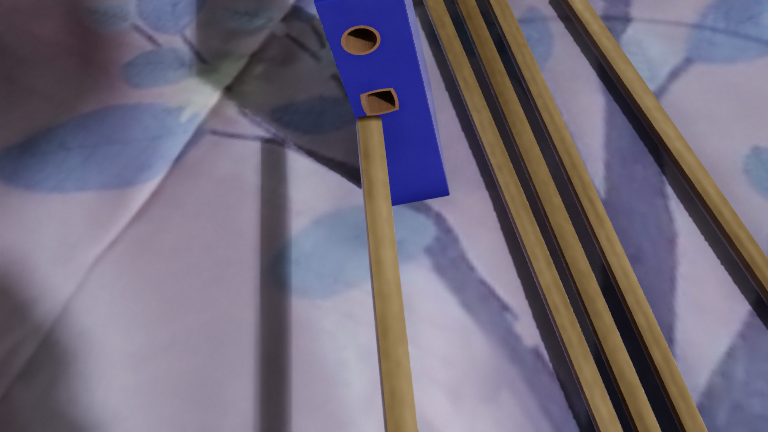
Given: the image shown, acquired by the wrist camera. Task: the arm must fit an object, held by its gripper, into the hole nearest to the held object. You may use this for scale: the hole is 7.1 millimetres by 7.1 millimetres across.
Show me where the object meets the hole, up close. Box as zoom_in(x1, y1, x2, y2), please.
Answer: zoom_in(250, 40, 450, 240)
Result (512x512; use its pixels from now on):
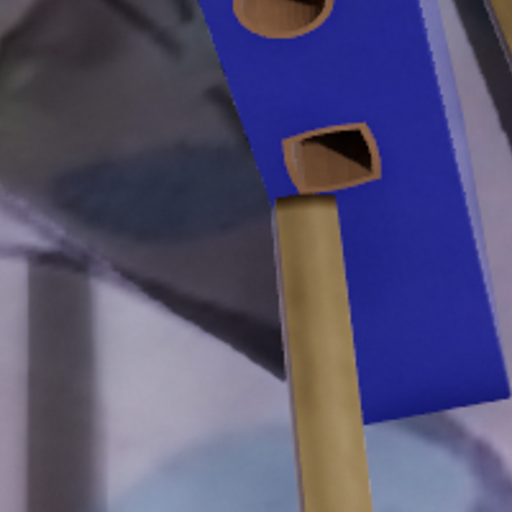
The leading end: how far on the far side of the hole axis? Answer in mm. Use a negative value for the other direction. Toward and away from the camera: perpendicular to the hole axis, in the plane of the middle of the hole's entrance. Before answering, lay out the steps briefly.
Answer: Leading end at (304, 210), hole at (332, 159)
Gap along the axis ≈ 8.9 mm
Pushed straight in, it lands at (295, 136)
Its miss has a component of 27.1 px towards the camera
Scale that way ≈ 7.43 px/mm
Offset = 27.1 / 7.43 = 3.6 mm
=> -3.6
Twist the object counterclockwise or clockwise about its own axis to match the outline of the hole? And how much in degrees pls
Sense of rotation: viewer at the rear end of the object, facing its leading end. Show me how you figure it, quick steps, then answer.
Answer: Across its leading end, its midline runs from (271, 211) to (336, 208)
Matched to the hole, that would run from (272, 216) to (336, 203)
So it's rolled about 13° clockwise
=> Counterclockwise, 13°
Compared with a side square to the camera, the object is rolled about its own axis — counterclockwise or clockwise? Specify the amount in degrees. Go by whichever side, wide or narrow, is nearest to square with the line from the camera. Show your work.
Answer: Across its leading end, its midline runs from (271, 211) to (336, 208)
Square to the camera, that would run from (271, 213) to (336, 206)
So it's rolled about 5° clockwise
=> Clockwise, 5°
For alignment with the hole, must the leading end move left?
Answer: No
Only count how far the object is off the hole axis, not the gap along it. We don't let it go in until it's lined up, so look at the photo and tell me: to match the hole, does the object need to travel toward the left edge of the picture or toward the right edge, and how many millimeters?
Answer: Toward the right edge, 3.1 mm
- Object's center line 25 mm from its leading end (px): (328, 436)
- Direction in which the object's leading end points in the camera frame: [-0.09, -0.81, 0.58]
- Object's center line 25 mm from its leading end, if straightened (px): (329, 441)
